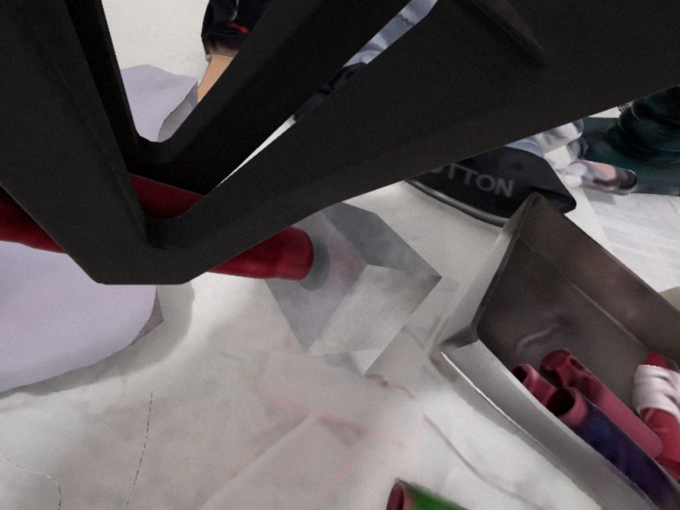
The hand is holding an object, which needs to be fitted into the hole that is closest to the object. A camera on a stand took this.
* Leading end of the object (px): [295, 254]
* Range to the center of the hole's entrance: 9.1 cm
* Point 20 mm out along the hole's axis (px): [242, 251]
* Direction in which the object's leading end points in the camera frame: [0.65, 0.16, 0.74]
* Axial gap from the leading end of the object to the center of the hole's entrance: 6 mm
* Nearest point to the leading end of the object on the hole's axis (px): [291, 258]
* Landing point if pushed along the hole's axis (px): [314, 257]
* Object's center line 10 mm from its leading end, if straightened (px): [261, 248]
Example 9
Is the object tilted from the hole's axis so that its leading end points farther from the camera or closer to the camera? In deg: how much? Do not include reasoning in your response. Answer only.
Farther, 4 degrees
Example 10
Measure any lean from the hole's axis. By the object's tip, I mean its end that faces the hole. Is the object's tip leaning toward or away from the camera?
It's leaning away from the camera.
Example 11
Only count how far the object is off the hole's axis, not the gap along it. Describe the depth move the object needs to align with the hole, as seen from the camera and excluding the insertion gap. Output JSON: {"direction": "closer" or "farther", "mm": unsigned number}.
{"direction": "farther", "mm": 2}
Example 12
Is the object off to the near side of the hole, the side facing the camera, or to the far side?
near
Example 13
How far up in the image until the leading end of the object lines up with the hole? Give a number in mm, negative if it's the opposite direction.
-1
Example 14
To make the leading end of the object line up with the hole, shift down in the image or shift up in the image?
Down
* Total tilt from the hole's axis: 4 degrees
